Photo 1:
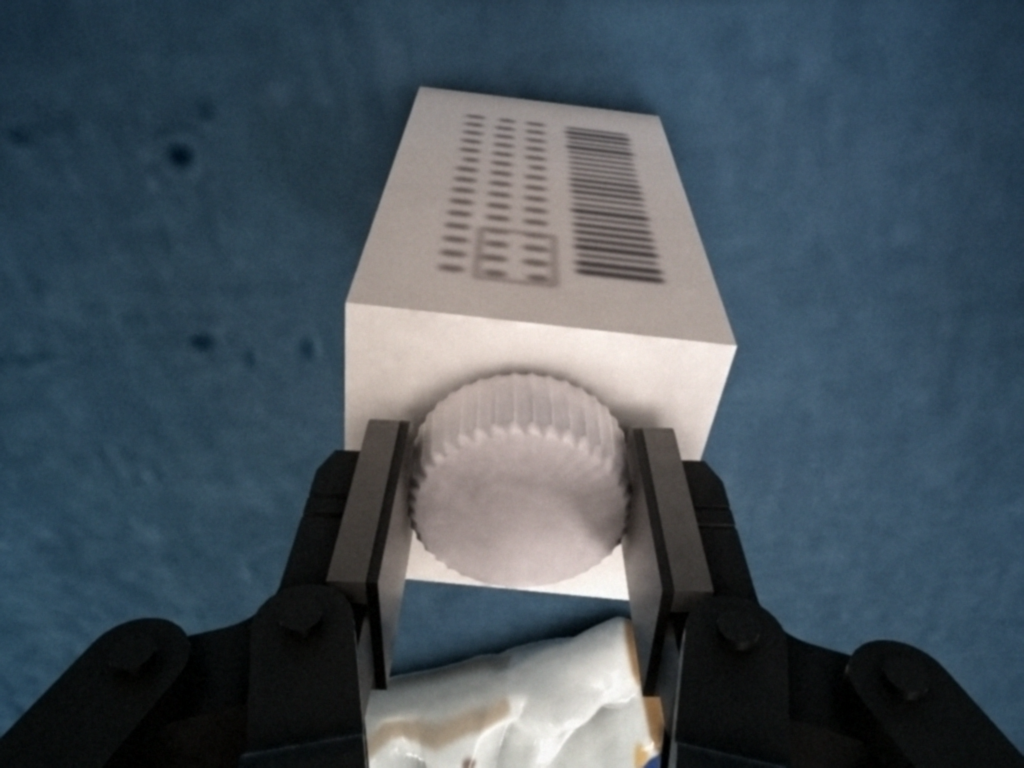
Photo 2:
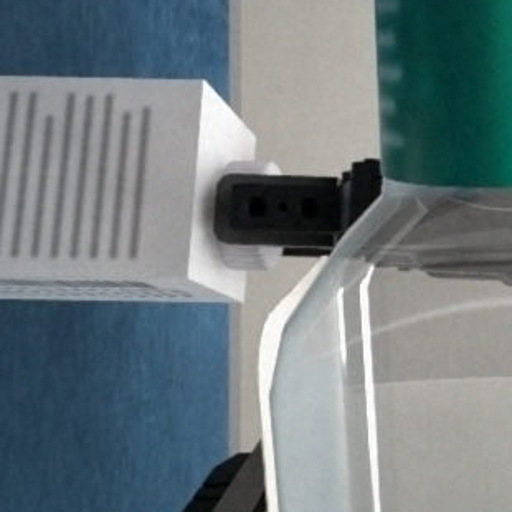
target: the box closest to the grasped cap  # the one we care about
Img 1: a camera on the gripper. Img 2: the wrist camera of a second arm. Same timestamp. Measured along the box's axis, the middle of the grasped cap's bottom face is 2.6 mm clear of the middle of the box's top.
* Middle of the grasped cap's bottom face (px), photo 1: (520, 459)
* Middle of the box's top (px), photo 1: (519, 471)
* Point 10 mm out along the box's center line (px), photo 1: (518, 511)
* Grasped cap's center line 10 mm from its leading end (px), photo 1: (520, 499)
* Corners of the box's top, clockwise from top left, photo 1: (344, 301), (738, 345), (655, 603), (342, 573)
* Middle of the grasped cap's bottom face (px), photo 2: (232, 215)
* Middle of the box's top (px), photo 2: (225, 199)
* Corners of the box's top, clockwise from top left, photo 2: (203, 79), (255, 136), (244, 303), (187, 278)
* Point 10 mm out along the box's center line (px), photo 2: (255, 200)
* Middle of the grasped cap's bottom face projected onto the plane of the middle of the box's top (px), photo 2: (224, 214)
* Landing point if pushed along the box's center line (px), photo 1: (520, 449)

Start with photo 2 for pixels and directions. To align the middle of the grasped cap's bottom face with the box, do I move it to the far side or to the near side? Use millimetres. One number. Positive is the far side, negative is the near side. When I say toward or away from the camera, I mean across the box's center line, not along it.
0.6

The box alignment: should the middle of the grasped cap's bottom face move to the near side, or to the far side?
Far side

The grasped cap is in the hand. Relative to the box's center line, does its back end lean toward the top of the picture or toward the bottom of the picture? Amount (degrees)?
0 deg

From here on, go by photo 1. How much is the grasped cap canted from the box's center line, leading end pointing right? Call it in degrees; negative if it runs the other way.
-1
